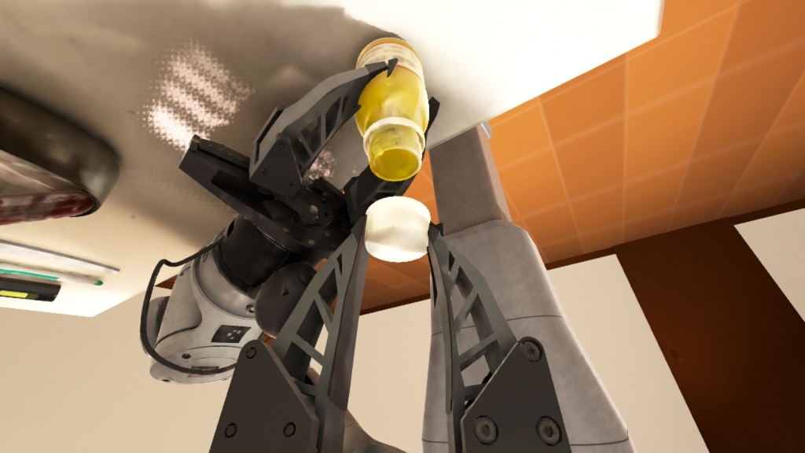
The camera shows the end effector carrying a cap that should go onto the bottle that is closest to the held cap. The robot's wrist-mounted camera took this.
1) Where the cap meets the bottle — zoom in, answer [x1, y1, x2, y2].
[280, 140, 470, 330]
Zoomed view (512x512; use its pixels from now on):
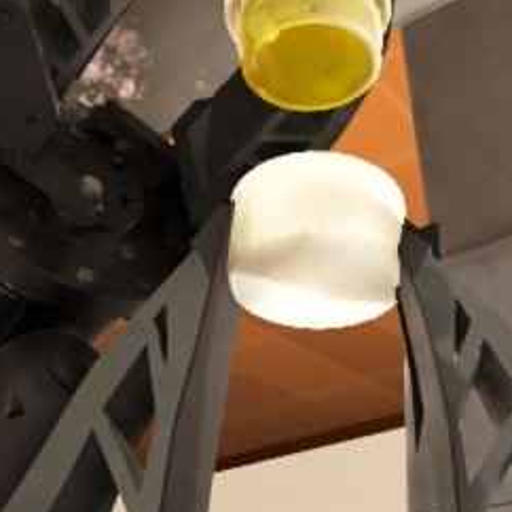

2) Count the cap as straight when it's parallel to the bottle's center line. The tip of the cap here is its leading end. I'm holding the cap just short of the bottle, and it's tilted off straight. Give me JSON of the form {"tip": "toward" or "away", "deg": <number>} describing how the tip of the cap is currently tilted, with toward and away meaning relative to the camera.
{"tip": "away", "deg": 6.6}

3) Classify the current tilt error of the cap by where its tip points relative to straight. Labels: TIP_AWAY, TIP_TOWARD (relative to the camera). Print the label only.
TIP_AWAY
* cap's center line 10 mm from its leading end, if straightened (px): [321, 257]
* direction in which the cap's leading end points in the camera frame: [0.00, -0.80, 0.59]
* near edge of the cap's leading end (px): [314, 150]

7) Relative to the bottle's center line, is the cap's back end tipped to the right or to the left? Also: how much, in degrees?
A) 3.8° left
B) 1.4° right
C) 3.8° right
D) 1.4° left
A

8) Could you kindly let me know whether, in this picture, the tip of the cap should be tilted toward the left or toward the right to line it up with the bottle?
The tip should be tilted toward the left.

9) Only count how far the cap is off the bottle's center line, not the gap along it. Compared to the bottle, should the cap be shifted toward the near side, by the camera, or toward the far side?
Toward the near side, 11.2 mm.

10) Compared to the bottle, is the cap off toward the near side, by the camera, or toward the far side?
Toward the far side, 11.2 mm.
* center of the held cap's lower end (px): [317, 208]
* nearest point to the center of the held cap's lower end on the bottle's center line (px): [315, 174]
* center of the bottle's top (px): [308, 67]
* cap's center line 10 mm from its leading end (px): [317, 254]
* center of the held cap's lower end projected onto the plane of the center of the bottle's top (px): [310, 106]
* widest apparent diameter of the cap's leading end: 173 px
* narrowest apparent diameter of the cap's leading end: 107 px
